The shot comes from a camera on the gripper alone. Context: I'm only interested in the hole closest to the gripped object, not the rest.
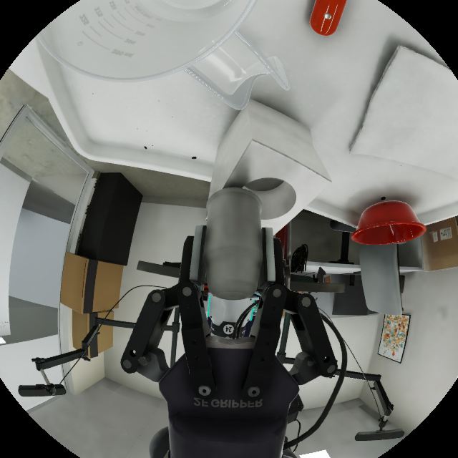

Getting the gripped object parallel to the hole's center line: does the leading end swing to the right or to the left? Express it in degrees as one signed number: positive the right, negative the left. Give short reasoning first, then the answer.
Leading end at (234, 206)
50 mm back along its center line: (233, 263)
If it were straight, that would be at (232, 264)
The difference has a component of 0.5 px to the right
At about 1.53 px/mm, that's 0.5 / 1.53 = 0.3 mm
Its back end leans asin(0.3 / 50) = 0° that way
Final answer: 0
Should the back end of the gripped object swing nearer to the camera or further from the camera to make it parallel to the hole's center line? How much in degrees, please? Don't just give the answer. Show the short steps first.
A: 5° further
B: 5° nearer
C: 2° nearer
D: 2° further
If it were straight, the gripped object would be seen about 48° from end-on
It's seen about 46° from end-on
Its back end leans 48 - 46 = 2° nearer to the camera, so its leading end points further from the camera
Final answer: D
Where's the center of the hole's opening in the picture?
(266, 201)
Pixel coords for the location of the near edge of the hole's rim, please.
(267, 177)
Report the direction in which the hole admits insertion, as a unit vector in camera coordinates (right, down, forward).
[0.04, -0.82, 0.58]
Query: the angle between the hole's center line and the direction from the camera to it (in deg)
47
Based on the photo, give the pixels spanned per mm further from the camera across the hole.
0.9
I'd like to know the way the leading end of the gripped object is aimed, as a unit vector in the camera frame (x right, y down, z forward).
[0.03, -0.80, 0.60]
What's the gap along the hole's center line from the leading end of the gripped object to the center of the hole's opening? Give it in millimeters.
2.2 mm
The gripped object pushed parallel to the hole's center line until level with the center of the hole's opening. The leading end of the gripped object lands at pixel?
(234, 204)
